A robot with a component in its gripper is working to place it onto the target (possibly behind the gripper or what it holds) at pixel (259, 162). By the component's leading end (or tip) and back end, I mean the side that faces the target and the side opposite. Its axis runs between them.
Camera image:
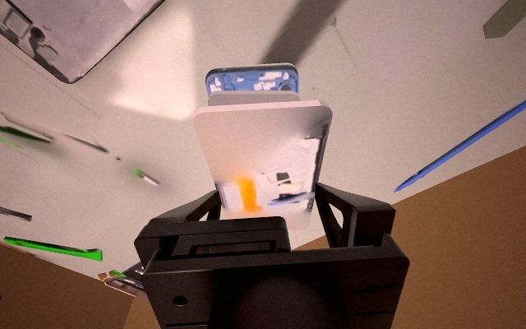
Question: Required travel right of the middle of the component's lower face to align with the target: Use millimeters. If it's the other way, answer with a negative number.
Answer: -5.2

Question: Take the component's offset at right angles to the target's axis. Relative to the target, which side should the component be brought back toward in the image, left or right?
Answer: Left
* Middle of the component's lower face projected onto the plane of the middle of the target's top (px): [264, 152]

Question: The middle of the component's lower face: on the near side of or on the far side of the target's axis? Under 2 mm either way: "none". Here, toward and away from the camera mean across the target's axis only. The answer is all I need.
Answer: Near side

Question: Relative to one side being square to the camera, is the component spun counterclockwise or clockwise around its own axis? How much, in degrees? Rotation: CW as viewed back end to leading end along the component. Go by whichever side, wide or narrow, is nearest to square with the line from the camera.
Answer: Clockwise, 0.6°

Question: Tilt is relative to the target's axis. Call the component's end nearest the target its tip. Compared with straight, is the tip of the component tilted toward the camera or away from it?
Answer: The tip is tilted 7.3° toward the camera.

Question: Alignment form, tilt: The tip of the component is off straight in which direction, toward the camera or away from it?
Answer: The tip is off straight by 7.3° toward the camera.
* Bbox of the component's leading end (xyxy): [191, 97, 332, 229]
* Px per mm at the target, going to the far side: 0.8

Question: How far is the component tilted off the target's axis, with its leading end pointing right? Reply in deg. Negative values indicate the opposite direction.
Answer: -0.5
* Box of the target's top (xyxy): [209, 93, 300, 210]
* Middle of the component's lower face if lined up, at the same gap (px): [261, 194]
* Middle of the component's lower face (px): [266, 183]

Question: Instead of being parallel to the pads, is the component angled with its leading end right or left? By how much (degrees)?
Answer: Unclear from this view: somewhere between 11.0° left and 21.0° right. I'd look again from closer, or from another side.
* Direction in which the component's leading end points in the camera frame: [-0.05, -0.74, 0.67]
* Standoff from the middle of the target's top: 41.7 mm
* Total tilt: 7.4°
